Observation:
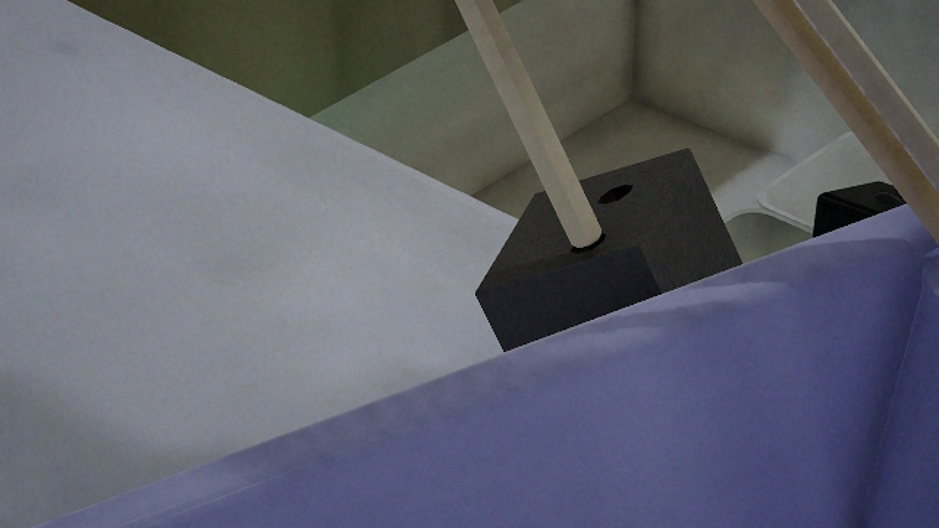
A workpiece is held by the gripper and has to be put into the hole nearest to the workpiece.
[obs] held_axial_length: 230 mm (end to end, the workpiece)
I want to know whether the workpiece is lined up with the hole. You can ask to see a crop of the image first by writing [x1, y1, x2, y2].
[480, 120, 670, 310]
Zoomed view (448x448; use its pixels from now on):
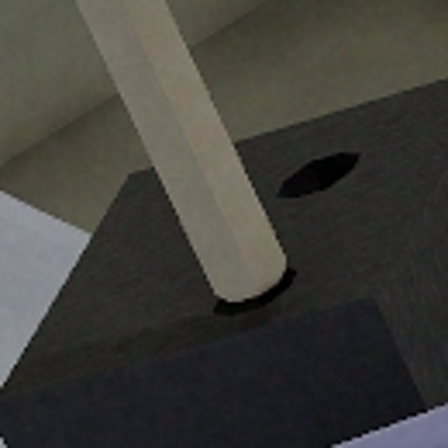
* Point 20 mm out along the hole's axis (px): (154,80)

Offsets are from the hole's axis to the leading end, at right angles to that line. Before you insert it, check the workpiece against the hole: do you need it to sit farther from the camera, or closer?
Farther

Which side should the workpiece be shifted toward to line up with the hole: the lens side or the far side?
the far side
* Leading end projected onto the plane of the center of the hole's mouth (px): (267,311)
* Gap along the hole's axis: 2 mm

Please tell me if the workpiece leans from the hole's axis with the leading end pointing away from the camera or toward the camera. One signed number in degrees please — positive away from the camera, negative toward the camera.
-4
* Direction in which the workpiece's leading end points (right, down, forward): [0.43, 0.87, 0.26]
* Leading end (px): (255,287)
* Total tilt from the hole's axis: 4°
